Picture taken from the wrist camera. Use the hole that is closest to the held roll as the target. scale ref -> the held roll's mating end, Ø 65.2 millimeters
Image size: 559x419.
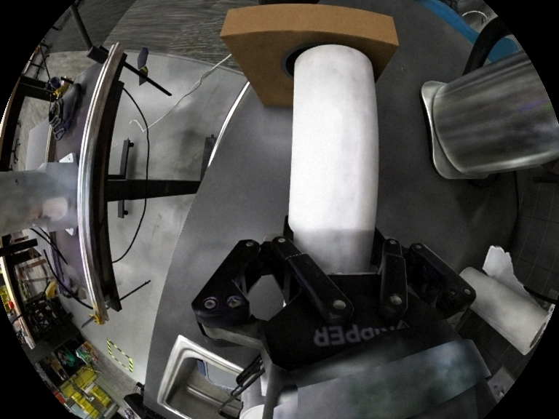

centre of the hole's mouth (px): (323, 69)
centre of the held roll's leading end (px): (333, 68)
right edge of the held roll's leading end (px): (371, 71)
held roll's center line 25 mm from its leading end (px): (334, 92)
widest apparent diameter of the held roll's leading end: 78 px
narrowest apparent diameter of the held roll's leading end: 42 px
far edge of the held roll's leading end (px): (332, 86)
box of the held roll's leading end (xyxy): [294, 44, 372, 86]
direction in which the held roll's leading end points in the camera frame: [0.04, -0.99, -0.09]
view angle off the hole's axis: 56°
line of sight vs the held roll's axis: 55°
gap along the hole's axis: 7 mm
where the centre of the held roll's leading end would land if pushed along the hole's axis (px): (333, 61)
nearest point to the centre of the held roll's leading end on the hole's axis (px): (323, 75)
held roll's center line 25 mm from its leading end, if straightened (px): (332, 93)
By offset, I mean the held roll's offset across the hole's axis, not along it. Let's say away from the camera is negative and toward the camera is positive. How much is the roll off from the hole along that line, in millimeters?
+14 mm
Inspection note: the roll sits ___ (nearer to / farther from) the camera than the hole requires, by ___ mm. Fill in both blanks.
Nearer to, 14 mm
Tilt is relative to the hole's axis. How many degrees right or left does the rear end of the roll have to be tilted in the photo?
3° left.
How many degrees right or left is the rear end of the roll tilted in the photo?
3° right.
